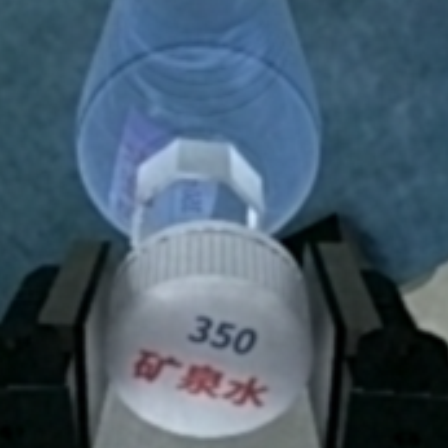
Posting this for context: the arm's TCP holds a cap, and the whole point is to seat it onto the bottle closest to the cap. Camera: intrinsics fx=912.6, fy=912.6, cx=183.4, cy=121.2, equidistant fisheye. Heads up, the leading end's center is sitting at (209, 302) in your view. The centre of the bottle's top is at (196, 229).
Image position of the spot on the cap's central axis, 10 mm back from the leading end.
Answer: (208, 339)
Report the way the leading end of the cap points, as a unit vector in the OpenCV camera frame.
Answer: [0.03, -0.42, 0.91]
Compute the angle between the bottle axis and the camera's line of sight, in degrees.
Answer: 34
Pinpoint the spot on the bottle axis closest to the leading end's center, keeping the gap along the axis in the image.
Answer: (195, 325)
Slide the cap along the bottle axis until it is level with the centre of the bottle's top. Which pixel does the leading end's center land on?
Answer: (209, 207)
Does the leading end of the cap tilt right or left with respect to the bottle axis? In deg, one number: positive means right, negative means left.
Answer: 0
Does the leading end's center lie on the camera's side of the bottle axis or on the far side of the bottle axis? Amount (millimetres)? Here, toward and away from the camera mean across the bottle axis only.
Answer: 5.2 mm to the camera's side
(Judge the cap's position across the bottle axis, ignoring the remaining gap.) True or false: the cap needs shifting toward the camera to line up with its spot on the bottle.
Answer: False
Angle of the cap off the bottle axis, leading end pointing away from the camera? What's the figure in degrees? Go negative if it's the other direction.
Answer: 3
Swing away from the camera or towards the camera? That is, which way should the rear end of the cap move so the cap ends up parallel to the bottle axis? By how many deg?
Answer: 3 degrees away
